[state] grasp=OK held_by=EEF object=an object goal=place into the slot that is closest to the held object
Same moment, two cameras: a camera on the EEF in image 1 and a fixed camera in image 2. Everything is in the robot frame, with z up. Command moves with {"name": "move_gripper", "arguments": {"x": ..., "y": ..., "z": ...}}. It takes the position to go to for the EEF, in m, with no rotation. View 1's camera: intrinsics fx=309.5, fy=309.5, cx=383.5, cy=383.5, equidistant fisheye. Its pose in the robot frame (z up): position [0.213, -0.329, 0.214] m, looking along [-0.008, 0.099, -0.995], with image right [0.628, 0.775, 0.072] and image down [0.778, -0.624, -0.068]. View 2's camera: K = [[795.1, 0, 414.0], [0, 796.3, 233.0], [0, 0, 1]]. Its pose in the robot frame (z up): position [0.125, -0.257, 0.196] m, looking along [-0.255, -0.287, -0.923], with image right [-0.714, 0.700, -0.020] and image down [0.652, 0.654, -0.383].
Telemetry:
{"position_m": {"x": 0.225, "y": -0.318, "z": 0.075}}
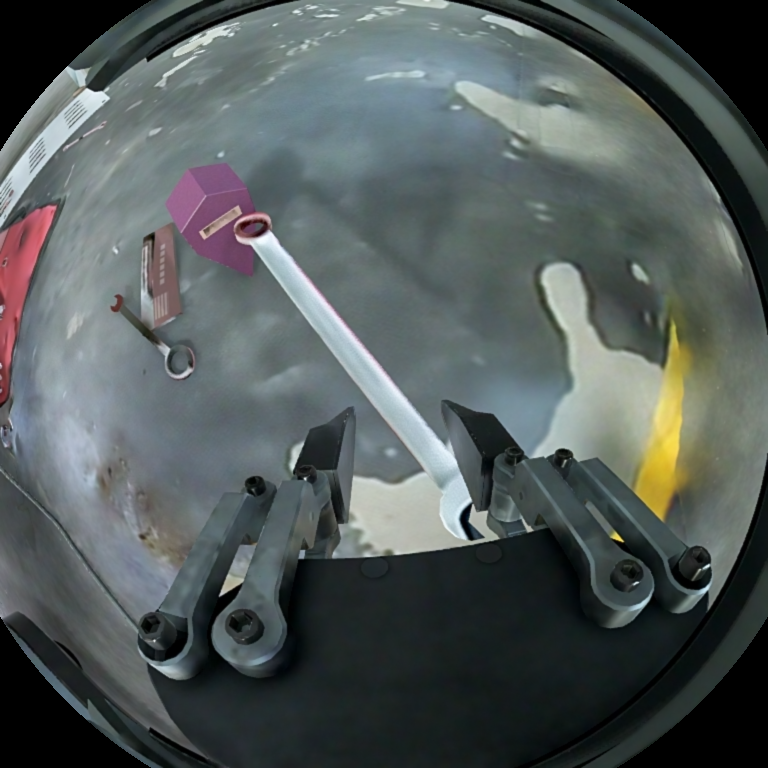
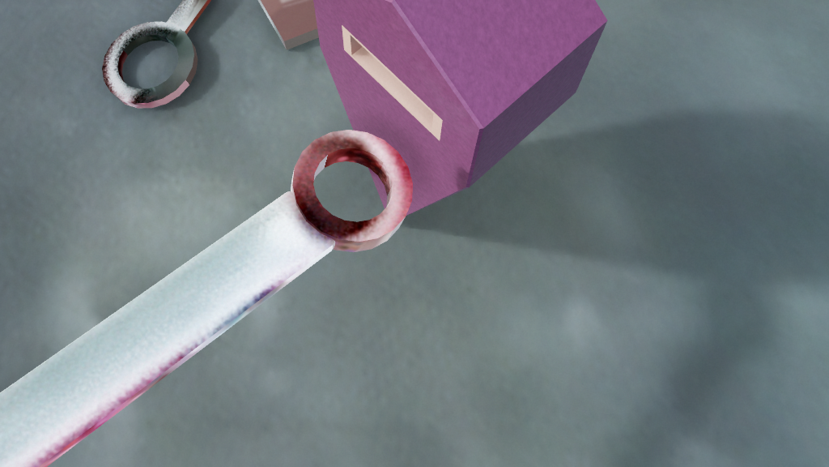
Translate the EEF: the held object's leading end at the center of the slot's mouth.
{"name": "move_gripper", "arguments": {"x": 0.213, "y": -0.332, "z": 0.074}}
